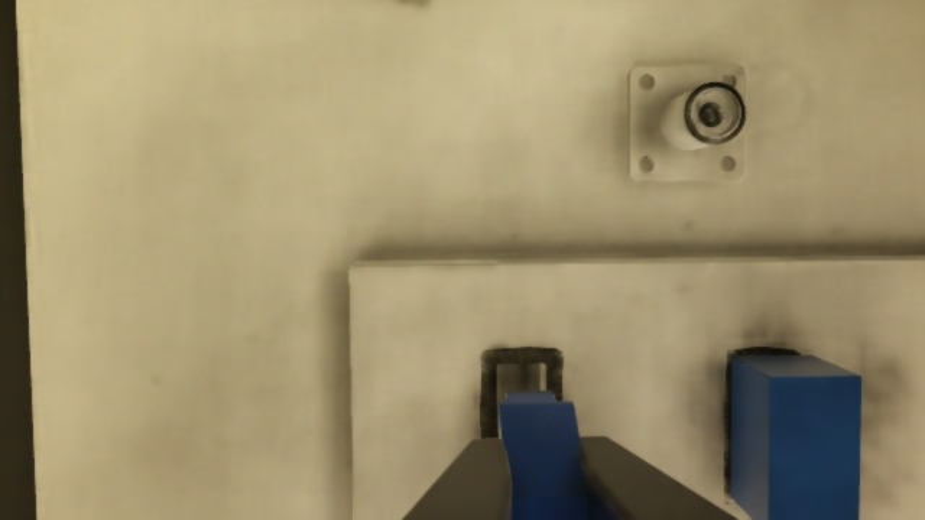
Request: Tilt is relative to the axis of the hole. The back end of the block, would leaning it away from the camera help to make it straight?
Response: No

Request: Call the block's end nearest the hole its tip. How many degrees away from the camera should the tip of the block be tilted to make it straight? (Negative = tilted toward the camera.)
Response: 3°

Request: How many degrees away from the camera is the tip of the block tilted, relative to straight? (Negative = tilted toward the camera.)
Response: -3°

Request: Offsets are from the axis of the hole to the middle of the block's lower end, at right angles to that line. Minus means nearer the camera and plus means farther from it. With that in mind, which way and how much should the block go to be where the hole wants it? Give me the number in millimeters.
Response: -1.9 mm
